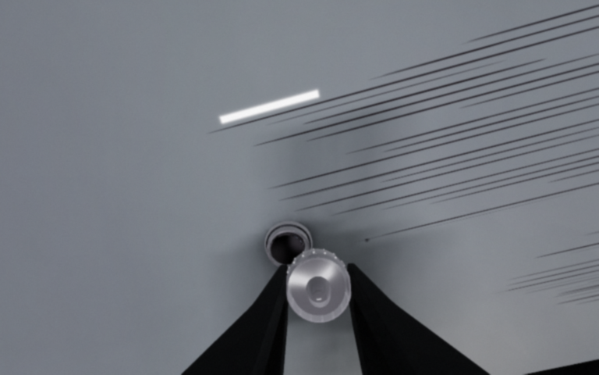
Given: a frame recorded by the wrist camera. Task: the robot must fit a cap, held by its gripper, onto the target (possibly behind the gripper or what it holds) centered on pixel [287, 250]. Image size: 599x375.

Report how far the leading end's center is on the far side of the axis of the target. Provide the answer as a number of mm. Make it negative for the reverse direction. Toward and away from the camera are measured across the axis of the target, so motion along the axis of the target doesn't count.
4.2
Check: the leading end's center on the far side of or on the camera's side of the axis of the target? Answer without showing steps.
far side
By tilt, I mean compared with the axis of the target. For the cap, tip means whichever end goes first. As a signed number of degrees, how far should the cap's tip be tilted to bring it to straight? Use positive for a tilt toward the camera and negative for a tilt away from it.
+21.1°
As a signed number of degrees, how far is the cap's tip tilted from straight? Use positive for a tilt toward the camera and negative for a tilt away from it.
-21.1°
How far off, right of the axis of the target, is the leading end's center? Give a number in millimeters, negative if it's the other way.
15.5
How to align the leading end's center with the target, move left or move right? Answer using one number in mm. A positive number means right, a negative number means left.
-15.5
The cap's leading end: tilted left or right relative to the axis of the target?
right
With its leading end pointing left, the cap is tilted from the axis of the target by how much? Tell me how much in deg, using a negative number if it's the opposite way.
-2.6
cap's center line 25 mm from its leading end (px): [320, 301]
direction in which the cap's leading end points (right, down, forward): [0.04, 0.10, 0.99]
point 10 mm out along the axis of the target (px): [286, 260]
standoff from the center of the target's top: 21.1 mm
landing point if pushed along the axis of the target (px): [313, 255]
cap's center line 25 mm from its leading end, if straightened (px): [323, 323]
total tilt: 21.2 degrees
